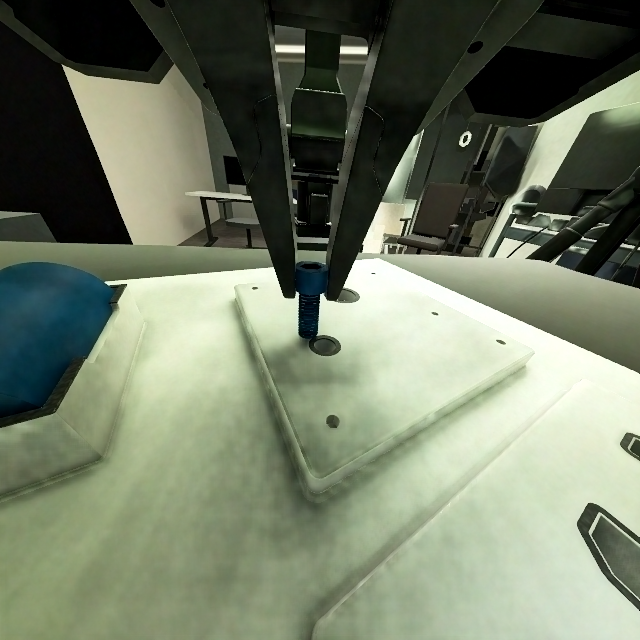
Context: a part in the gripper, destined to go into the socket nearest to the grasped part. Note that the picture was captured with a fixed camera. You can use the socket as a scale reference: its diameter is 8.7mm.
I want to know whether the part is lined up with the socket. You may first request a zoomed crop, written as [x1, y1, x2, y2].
[260, 270, 370, 380]
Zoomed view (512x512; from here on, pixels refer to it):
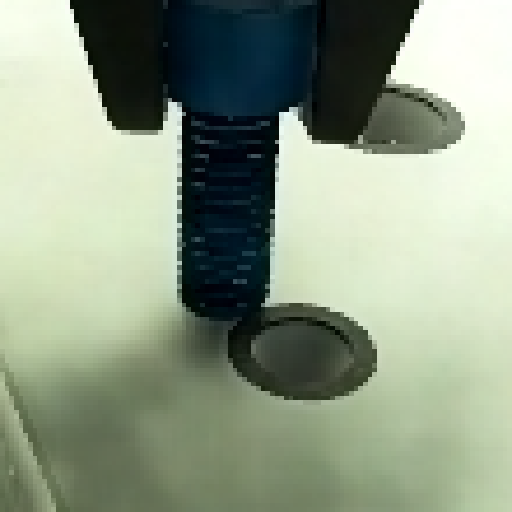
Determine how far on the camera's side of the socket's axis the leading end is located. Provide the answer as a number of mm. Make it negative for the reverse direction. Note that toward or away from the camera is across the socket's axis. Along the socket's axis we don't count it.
-5.6
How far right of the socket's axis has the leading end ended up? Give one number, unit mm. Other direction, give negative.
-7.4
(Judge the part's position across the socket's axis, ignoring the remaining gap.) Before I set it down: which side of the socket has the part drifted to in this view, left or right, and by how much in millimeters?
Left, 7.4 millimeters
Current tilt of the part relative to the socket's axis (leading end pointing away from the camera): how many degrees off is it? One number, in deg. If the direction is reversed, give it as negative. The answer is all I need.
-1
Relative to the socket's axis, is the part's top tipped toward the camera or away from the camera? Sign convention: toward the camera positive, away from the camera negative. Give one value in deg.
-1
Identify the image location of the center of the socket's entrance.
[302, 348]
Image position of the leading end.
[223, 296]
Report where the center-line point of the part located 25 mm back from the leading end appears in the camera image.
[239, 33]
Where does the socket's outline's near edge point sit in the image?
[301, 383]
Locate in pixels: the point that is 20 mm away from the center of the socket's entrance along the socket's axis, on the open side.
[327, 142]
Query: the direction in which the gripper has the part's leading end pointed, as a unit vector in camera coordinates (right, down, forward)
[-0.08, 0.85, 0.53]
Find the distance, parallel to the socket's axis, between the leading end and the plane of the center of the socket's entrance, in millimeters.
0.7 mm
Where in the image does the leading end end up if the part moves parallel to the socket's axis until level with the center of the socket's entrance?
[223, 302]
